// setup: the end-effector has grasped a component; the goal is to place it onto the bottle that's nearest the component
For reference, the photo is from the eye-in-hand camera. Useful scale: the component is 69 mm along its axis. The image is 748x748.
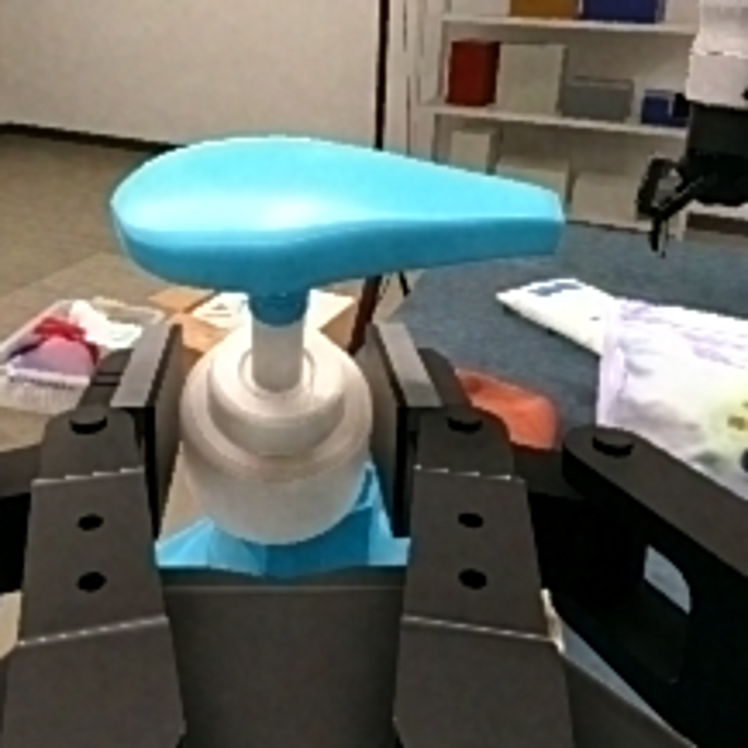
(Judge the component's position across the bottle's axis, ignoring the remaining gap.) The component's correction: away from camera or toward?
Away from the camera.
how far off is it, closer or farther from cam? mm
closer, 14.0 mm
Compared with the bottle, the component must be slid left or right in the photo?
Right
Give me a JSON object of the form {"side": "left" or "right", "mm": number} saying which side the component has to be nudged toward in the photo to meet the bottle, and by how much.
{"side": "right", "mm": 7.9}
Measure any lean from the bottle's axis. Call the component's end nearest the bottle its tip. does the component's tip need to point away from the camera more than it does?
no
